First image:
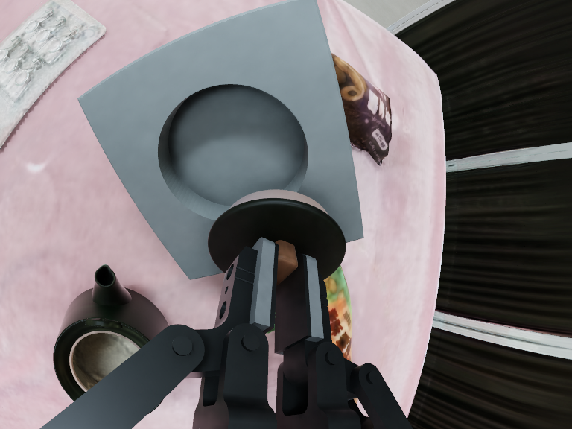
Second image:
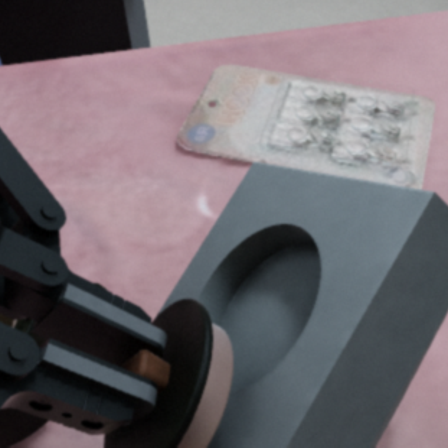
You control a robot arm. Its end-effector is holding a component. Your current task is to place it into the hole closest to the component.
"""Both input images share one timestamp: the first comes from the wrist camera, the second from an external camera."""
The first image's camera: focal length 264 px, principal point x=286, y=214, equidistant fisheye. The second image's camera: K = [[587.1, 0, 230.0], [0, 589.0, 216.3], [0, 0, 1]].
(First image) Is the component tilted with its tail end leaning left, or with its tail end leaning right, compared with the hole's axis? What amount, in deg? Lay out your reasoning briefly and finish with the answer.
Leading end at x=277, y=232
10 mm back along its center line: x=276, y=248
If it were straight, that would be at x=278, y=247
The difference has a component of 1.5 px left
At about 2.26 px/mm, that's 1.5 / 2.26 = 0.7 mm
Its tail end leans asin(0.7 / 10) = 4° that way, so its leading end points right
So: 4 degrees left
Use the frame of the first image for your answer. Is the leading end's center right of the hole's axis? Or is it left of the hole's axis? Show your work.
Leading end at x=277, y=232, hole at x=230, y=161
Gap along the axis ≈ 7.0 mm
Pushed straight in, it lands at x=276, y=223
Its miss has a component of 49.8 px right
Scale that way ≈ 2.21 px/mm
Offset = 49.8 / 2.21 = 22.5 mm
So: Right
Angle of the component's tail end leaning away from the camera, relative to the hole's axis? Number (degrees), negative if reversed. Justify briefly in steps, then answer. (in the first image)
Leading end at x=277, y=232
10 mm back along its center line: x=276, y=248
If it were straight, that would be at x=278, y=247
The difference has a component of 2.0 px away from the camera
At about 1.66 px/mm, that's 2.0 / 1.66 = 1.2 mm
Its tail end leans asin(1.2 / 10) = 7° that way, so its leading end points towards the camera
So: 7
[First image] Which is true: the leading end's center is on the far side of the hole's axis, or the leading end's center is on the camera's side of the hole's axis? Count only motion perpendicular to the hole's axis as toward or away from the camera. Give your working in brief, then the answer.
The first image: leading end at x=277, y=232, hole at x=230, y=161
The second image: leading end at x=187, y=399, hole at x=248, y=303
Let g be the gap along the axis, d the offset away from the first image's camera, and s the offset to the right in the first image
s ≈ 22.5 mm
In the first image it looks 25.9 mm out along the axis: 0.43 g + 0.88 d - 0.21 s = 25.9
In the second image it looks 0.3 mm out along the axis: 0.82 g + 0.21 d - 0.53 s = 0.3
Solving: g = 6.9 mm, d = 31.5 mm
So: Far side
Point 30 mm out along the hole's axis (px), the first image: x=220, y=200
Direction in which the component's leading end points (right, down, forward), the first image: [0.02, -0.68, 0.74]
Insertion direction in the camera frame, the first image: [-0.07, -0.59, 0.81]
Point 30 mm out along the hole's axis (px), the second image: x=186, y=262
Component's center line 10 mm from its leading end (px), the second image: x=161, y=388
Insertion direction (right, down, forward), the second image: [0.71, 0.52, 0.48]
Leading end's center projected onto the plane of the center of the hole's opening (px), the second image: x=203, y=407
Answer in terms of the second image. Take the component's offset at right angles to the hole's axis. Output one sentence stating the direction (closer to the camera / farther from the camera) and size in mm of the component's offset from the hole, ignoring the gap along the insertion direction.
The component is 5.5 mm closer to the camera.
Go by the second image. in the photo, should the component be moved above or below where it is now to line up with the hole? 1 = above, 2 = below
1
